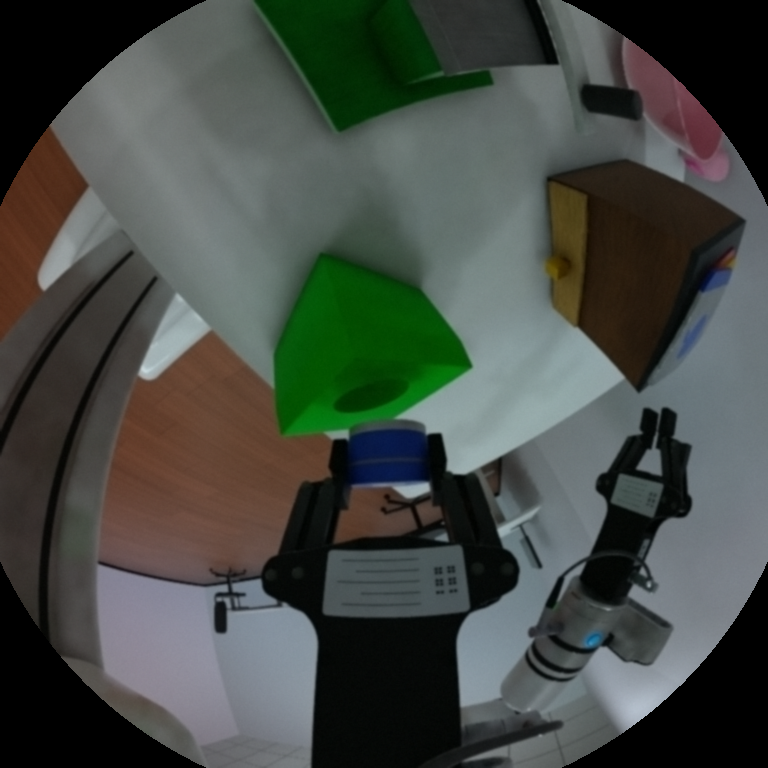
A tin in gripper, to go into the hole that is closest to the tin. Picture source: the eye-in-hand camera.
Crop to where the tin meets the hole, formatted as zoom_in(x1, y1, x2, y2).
zoom_in(290, 320, 480, 510)
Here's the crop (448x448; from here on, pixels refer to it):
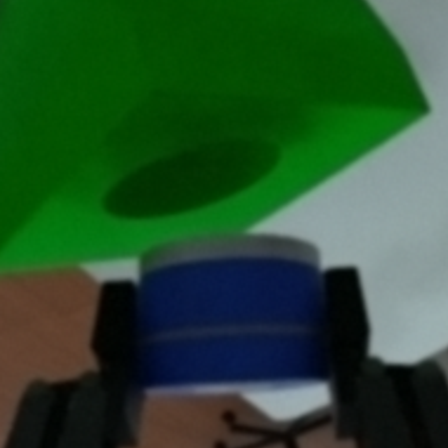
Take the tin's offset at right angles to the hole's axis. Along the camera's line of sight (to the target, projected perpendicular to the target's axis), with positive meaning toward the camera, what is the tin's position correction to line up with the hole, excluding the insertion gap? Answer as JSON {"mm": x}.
{"mm": -12.6}
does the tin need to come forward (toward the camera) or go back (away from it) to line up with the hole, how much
back, 12.6 mm
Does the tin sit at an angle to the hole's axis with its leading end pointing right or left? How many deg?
right, 14.7 degrees
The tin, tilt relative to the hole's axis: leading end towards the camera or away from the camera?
away
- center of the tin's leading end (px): (229, 258)
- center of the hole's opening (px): (192, 182)
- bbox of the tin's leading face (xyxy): [138, 232, 319, 278]
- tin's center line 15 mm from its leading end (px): (232, 329)
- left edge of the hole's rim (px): (104, 210)
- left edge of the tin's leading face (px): (139, 263)
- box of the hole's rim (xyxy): [102, 139, 280, 219]
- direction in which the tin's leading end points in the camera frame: [-0.04, -0.92, 0.39]
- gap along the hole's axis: 22.3 mm
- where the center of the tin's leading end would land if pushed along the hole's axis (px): (198, 161)
